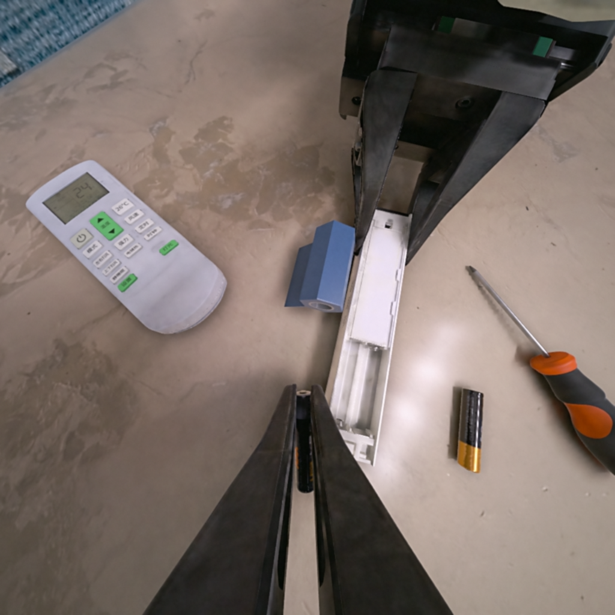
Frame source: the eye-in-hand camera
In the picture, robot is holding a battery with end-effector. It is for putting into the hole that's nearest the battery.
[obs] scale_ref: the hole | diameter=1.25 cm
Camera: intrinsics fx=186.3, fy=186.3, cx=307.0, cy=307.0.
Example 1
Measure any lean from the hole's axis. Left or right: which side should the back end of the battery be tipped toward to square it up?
Left
